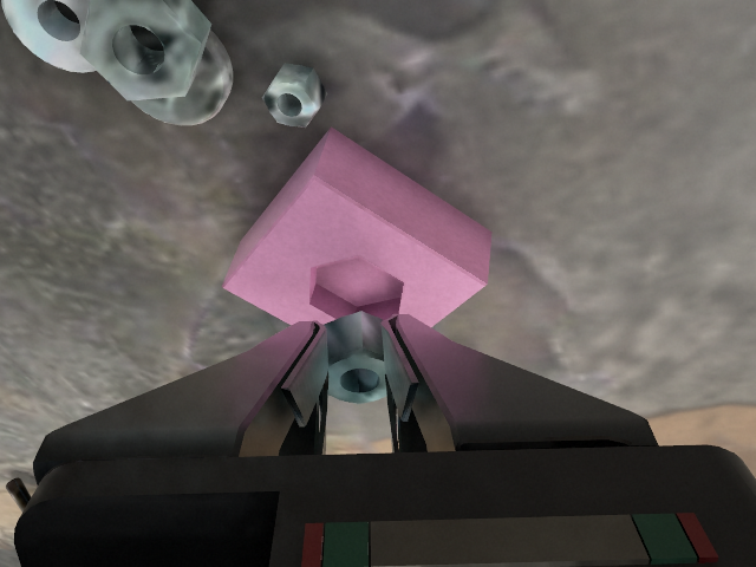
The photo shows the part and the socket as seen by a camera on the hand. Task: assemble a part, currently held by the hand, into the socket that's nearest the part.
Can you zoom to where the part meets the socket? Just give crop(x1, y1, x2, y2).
crop(280, 210, 480, 410)
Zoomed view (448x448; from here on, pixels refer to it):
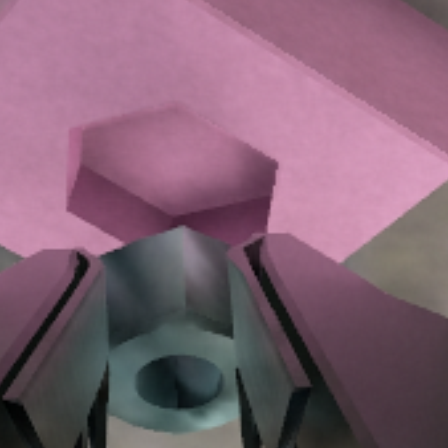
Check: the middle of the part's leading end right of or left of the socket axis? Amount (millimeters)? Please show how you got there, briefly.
Leading end at (176,286), socket at (168,187)
Gap along the axis ≈ 11.8 mm
Pushed straight in, it lands at (198,193)
Its miss has a component of 30.3 px right
Scale that way ≈ 10.31 px/mm
Offset = 30.3 / 10.31 = 2.9 mm
=> 2.9 mm right
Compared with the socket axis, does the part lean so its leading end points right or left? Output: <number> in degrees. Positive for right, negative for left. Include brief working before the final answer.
Leading end at (176,286)
10 mm back along its center line: (179,373)
If it were straight, that would be at (156,373)
The difference has a component of 21.8 px right
At about 11.34 px/mm, that's 21.8 / 11.34 = 1.9 mm
Its back end leans asin(1.9 / 10) = 11° that way, so its leading end points left
=> -11
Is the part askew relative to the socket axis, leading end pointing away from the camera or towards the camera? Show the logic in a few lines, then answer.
Leading end at (176,286)
10 mm back along its center line: (179,373)
If it were straight, that would be at (156,373)
The difference has a component of 3.0 px towards the camera
At about 6.65 px/mm, that's 3.0 / 6.65 = 0.5 mm
Its back end leans asin(0.5 / 10) = 3° that way, so its leading end points away from the camera
=> away
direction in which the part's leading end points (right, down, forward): [-0.04, -0.72, 0.70]
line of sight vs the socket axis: 48°
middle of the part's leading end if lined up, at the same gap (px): (145,279)
